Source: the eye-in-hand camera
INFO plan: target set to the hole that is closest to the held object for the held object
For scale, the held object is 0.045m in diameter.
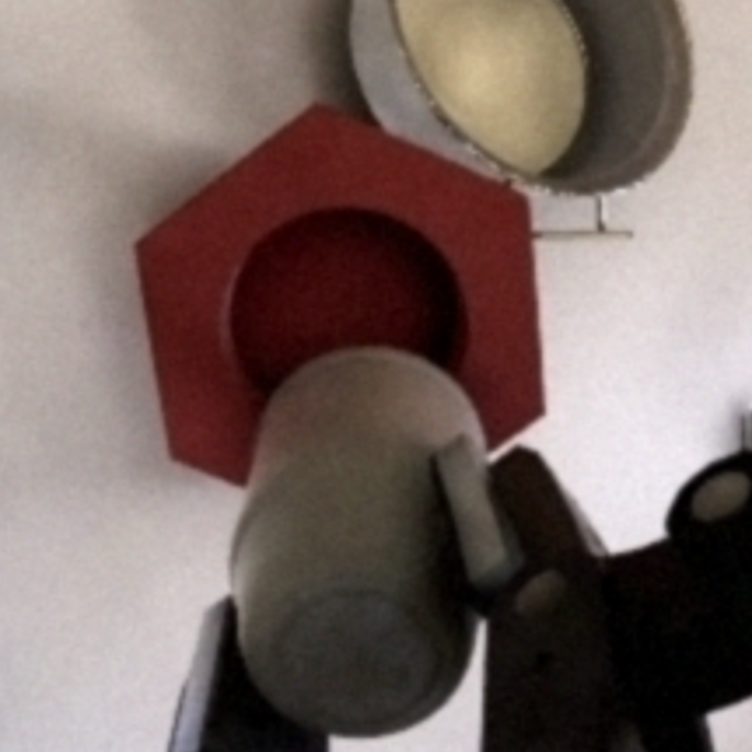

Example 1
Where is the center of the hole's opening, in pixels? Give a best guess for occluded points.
(344, 332)

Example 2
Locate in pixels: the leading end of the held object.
(369, 456)

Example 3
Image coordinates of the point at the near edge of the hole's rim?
(332, 208)

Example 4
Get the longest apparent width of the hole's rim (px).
248 px

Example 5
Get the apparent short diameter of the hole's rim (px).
241 px

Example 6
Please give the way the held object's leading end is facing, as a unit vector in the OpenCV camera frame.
[0.05, -0.16, 0.99]

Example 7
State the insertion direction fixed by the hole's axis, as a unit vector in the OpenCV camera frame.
[-0.01, -0.18, 0.98]

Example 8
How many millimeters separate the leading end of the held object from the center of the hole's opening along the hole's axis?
Hard to tell from nearly end-on: roughly 0 to 15 mm. A look from the side would help.

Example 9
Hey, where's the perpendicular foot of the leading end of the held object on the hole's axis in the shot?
(345, 338)

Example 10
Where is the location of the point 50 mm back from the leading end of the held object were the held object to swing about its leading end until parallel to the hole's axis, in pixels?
(384, 581)

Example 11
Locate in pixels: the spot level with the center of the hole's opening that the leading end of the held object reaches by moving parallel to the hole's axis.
(368, 446)

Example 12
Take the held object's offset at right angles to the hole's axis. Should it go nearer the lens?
Yes

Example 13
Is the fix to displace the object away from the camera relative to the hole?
No

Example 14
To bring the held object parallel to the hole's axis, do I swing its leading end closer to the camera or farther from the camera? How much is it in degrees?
Closer, 1 degree

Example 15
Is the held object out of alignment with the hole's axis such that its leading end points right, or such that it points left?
Right

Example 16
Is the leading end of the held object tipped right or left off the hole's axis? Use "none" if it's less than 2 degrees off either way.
Right

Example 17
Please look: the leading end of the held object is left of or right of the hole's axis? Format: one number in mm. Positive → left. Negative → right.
-2.7

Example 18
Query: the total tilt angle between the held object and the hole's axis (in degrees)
4 degrees
